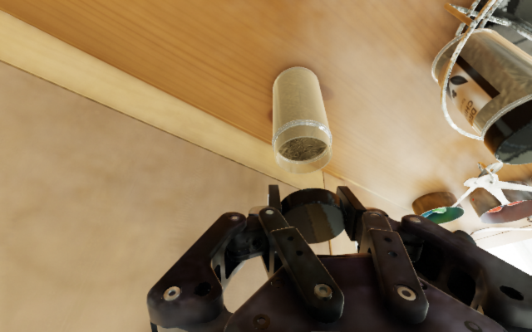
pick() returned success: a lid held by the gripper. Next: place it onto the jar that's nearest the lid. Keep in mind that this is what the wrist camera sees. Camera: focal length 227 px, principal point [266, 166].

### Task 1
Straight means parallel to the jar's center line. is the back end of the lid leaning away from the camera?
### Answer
no
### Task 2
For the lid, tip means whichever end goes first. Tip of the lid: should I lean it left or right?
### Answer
Right.
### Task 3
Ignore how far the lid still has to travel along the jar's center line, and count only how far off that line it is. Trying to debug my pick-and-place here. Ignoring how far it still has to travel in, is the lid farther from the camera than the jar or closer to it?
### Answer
Farther
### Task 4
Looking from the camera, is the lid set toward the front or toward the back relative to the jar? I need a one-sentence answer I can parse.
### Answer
It is set toward the back.
